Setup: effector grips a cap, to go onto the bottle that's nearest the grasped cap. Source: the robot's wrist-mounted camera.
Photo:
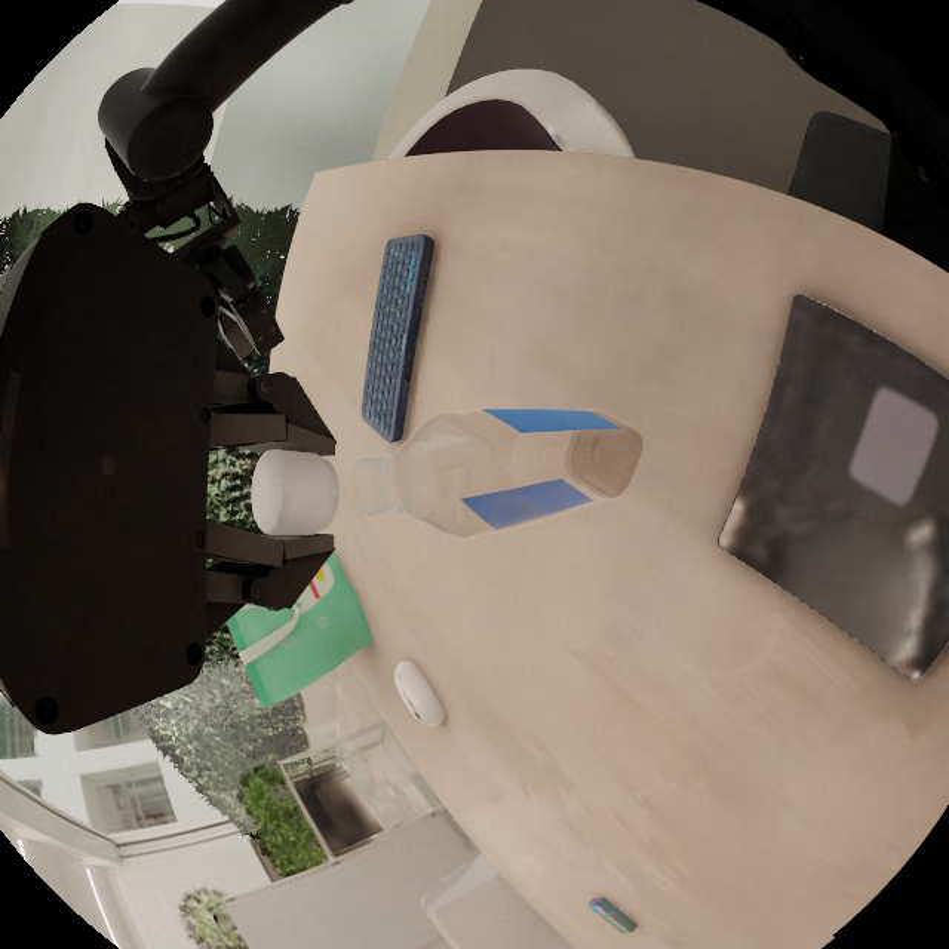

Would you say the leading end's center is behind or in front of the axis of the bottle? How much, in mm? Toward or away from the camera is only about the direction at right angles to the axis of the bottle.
in front, 8.0 mm
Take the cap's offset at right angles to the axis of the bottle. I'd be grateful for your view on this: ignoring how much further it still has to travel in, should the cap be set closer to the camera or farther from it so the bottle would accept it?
farther
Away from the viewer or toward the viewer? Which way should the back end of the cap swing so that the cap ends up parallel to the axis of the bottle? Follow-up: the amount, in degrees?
away, 14 degrees
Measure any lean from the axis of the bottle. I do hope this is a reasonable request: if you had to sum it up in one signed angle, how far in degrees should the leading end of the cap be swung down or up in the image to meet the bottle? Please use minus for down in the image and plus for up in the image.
+9°
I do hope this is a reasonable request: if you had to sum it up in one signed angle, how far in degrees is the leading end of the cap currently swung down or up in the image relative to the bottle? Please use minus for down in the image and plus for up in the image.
-9°
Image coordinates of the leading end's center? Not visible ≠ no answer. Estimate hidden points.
(320, 494)
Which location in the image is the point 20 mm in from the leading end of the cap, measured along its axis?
(276, 492)
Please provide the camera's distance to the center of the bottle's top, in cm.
18.4 cm
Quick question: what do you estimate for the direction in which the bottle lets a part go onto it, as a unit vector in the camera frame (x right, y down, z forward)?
[0.76, -0.12, 0.64]
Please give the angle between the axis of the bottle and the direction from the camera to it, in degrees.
65 degrees
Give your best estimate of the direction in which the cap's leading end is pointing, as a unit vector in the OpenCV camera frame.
[0.60, 0.07, 0.80]
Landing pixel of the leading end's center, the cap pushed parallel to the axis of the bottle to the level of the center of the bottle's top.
(373, 486)
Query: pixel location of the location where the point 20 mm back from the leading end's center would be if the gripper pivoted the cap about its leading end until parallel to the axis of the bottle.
(272, 501)
